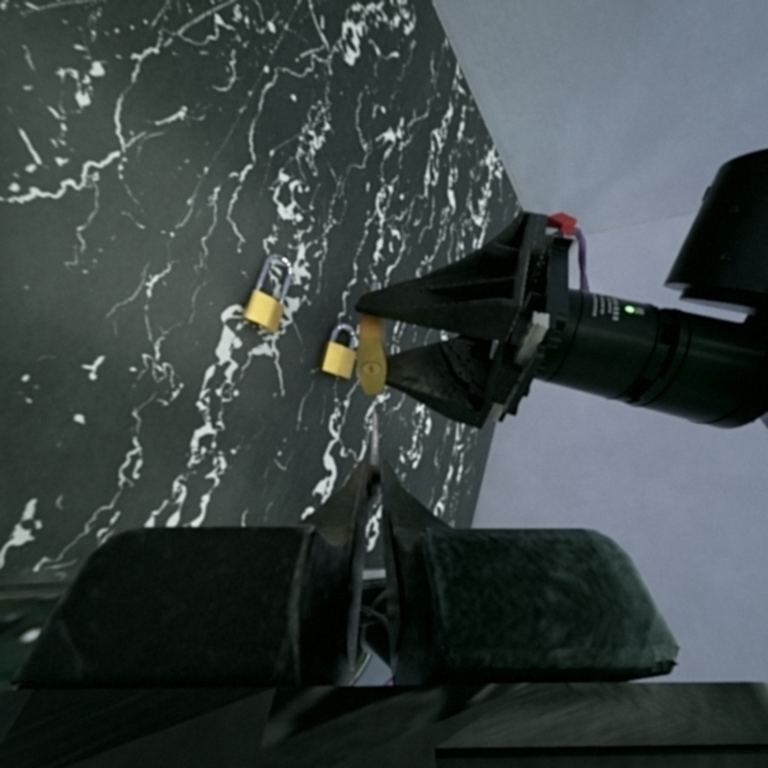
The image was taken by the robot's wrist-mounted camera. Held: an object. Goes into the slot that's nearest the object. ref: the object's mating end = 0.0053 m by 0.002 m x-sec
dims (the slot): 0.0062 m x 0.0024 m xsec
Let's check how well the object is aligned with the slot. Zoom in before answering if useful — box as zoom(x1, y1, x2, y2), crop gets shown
zoom(290, 330, 500, 540)
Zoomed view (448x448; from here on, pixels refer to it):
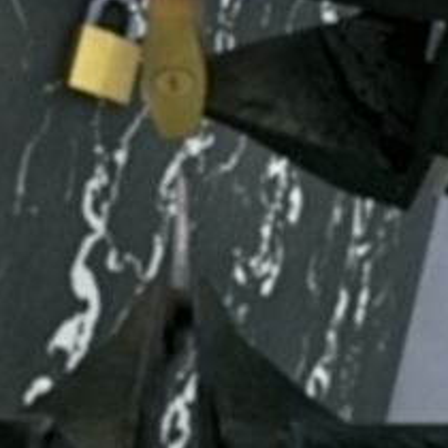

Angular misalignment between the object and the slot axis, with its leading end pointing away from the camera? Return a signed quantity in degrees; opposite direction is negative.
-22

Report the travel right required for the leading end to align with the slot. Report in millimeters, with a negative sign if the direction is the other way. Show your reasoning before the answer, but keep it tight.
Leading end at [182, 168], slot at [173, 84]
Gap along the axis ≈ 32.3 mm
Pushed straight in, it lands at [185, 59]
Its miss has a component of 10.3 px right
Scale that way ≈ 3.96 px/mm
Offset = 10.3 / 3.96 = 2.6 mm
So: -2.6

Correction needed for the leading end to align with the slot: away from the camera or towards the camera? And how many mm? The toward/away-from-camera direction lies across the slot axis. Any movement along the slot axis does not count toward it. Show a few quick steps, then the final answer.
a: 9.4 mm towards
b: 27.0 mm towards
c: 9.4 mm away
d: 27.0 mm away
Leading end at [182, 168], slot at [173, 84]
Gap along the axis ≈ 32.3 mm
Pushed straight in, it lands at [185, 59]
Its miss has a component of 24.8 px towards the camera
Scale that way ≈ 2.64 px/mm
Offset = 24.8 / 2.64 = 9.4 mm
So: c

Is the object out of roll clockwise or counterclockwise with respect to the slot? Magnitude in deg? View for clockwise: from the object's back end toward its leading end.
Can't tell exactly from this view: somewhere between 3° clockwise and 35° counterclockwise. I'd look again from closer, or from another side.
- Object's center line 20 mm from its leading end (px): [180, 262]
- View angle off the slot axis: 49°
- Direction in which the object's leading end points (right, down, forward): [0.01, -0.96, 0.28]
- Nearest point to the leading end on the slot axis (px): [169, 191]
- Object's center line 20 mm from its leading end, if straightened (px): [179, 252]
